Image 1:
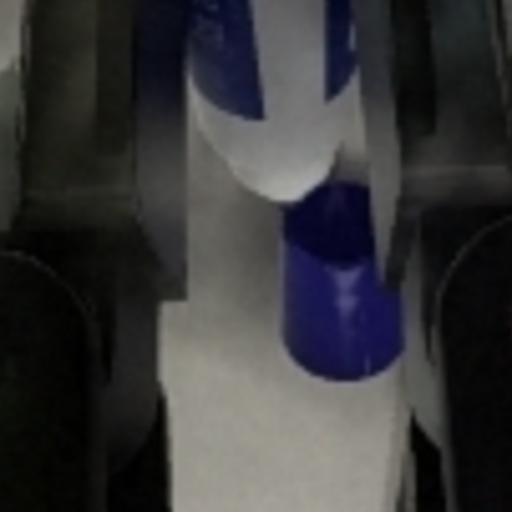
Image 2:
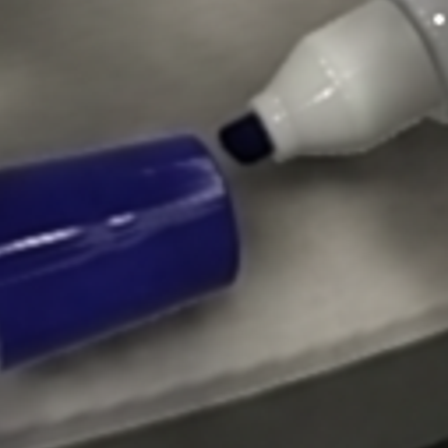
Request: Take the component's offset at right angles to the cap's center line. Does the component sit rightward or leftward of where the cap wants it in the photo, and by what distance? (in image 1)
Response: Leftward, 6.6 mm
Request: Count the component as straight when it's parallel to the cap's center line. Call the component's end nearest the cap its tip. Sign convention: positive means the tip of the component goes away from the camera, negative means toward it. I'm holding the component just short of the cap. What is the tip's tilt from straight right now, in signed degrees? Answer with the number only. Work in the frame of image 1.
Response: 18
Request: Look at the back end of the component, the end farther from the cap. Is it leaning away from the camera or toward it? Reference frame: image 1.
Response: Toward it
